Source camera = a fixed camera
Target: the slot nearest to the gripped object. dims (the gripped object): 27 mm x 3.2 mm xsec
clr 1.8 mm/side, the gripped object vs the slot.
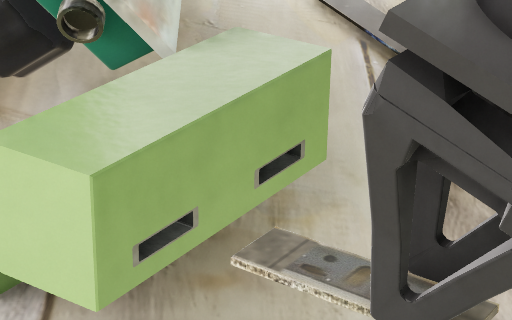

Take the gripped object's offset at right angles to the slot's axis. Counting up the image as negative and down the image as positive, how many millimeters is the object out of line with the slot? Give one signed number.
-6.8 mm
